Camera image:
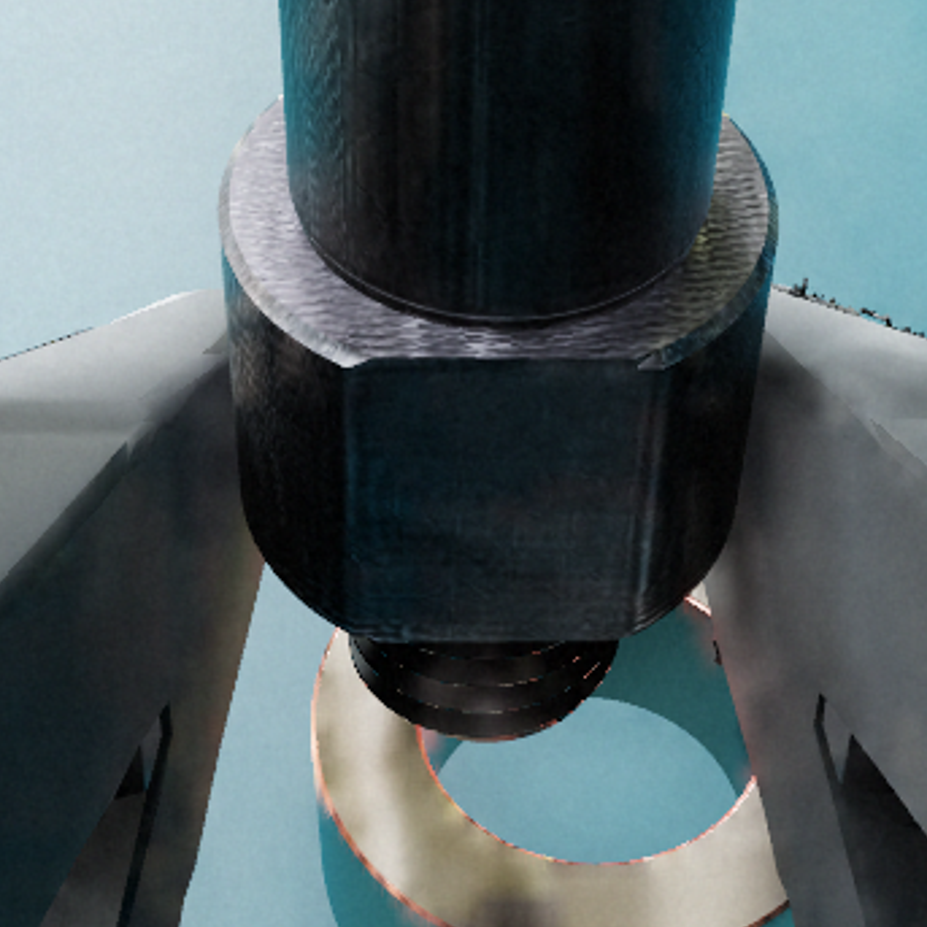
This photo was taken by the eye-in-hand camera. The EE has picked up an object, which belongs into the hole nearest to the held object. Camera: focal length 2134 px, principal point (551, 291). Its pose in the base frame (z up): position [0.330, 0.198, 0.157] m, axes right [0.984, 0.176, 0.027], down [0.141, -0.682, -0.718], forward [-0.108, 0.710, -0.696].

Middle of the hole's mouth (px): (592, 708)
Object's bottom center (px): (478, 646)
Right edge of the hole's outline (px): (766, 714)
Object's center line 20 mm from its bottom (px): (489, 321)
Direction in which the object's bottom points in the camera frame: [-0.05, 0.73, 0.68]
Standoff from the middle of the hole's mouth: 2.2 mm
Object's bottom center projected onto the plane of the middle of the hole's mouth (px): (477, 676)
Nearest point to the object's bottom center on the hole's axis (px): (594, 679)

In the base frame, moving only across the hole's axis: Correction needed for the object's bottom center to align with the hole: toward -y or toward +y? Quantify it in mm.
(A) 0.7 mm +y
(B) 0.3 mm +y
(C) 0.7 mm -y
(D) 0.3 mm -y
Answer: C

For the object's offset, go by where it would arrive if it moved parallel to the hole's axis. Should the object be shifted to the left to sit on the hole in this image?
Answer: No

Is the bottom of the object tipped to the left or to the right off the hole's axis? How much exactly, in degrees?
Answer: 1° left

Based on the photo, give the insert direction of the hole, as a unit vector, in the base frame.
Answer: [0.00, 0.00, -1.00]

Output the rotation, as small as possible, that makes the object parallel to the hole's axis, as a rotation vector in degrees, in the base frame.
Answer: [1, -1, 0]

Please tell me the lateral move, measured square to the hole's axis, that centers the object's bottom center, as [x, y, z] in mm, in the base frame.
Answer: [5.3, -0.7, 0.0]

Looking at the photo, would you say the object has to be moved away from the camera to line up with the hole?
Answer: No

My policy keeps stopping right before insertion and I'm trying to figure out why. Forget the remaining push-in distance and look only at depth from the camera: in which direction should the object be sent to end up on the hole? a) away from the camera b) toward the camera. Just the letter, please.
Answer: b

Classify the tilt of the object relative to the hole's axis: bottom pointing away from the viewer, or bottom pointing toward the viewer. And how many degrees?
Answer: 1° toward

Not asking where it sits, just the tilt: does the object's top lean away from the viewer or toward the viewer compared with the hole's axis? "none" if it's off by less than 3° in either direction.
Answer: none
